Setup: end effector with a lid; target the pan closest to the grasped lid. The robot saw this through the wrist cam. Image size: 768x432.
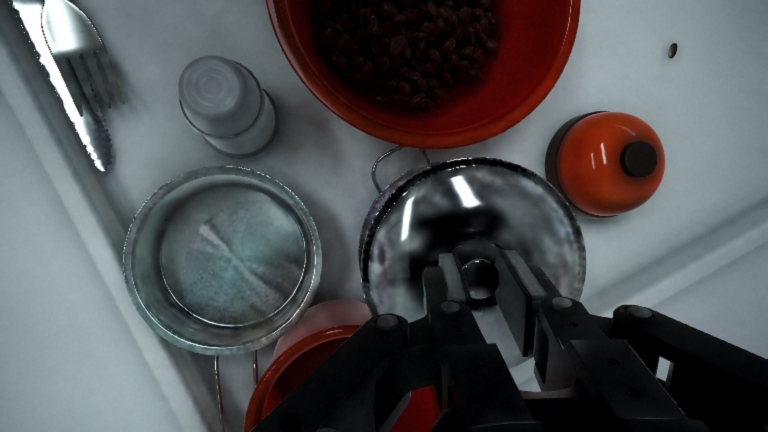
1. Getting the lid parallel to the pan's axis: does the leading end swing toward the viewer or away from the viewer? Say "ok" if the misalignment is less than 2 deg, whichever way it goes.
Toward
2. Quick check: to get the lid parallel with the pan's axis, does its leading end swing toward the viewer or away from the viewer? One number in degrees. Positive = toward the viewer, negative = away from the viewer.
6
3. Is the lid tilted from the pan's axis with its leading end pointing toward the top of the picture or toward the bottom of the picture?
Up
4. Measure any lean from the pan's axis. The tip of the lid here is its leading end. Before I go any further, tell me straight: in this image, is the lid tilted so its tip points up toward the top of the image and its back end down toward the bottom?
Yes
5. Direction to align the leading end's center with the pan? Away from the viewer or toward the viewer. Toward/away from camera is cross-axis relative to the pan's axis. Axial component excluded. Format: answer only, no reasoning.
Away
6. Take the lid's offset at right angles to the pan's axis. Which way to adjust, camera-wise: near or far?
Far.
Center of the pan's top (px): (448, 251)
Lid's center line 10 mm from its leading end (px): (478, 277)
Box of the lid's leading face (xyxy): [360, 156, 585, 374]
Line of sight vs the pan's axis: 19 deg
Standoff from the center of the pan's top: 61.6 mm
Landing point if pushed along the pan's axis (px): (431, 253)
